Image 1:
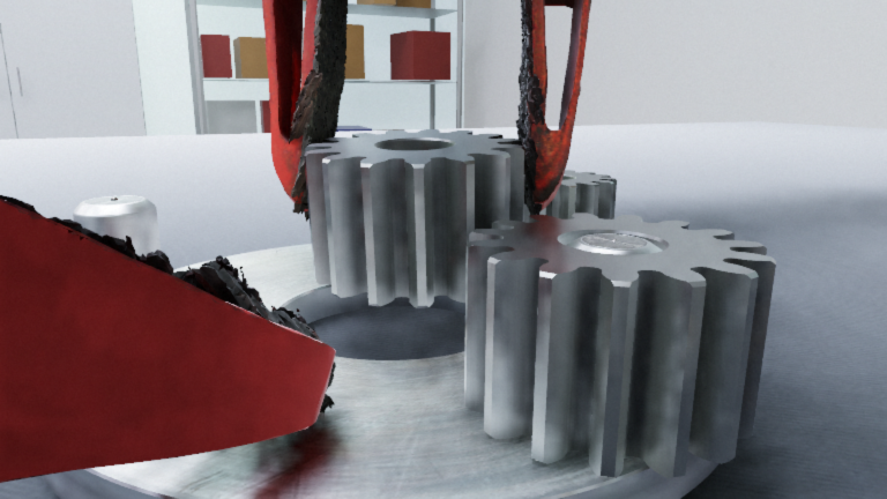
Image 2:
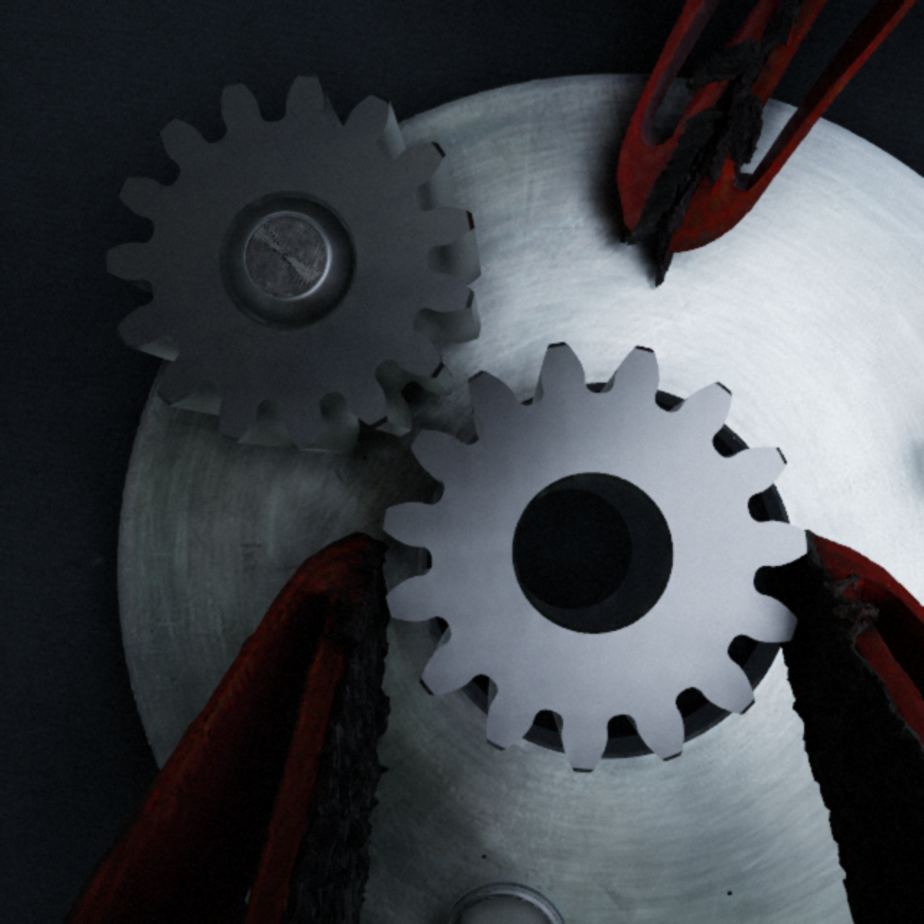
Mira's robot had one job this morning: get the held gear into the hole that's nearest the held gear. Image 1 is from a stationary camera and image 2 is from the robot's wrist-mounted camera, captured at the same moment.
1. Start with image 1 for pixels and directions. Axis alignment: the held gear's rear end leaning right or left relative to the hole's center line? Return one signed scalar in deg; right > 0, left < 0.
-1
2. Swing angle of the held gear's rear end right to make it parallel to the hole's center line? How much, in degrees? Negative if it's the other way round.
1
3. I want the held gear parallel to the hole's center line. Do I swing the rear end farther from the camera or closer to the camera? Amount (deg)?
Farther, 4°
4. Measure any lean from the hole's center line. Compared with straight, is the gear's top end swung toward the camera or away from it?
The top end is swung toward the camera.
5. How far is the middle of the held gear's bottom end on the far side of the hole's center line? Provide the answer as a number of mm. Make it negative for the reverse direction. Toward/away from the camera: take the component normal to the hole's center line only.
-4.7
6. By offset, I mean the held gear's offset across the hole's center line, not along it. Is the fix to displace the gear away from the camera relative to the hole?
Yes
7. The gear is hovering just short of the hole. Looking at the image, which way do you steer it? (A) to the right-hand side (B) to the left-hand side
B
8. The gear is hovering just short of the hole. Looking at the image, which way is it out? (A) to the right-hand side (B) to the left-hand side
A
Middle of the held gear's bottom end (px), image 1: (418, 267)
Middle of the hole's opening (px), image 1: (396, 311)
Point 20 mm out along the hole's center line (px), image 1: (395, 220)
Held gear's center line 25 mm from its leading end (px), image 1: (414, 145)
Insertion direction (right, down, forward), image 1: [0.00, 0.97, 0.24]
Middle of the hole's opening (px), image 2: (605, 570)
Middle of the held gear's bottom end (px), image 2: (571, 548)
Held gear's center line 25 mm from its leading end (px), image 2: (592, 552)
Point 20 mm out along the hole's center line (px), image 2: (623, 589)
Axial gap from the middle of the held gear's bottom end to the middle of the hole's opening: 11.0 mm
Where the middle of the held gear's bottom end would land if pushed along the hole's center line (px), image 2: (565, 541)
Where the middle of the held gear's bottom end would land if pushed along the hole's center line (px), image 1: (418, 318)
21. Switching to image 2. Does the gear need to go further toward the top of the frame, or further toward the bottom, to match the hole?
Further toward the bottom
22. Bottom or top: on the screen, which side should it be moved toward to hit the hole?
bottom
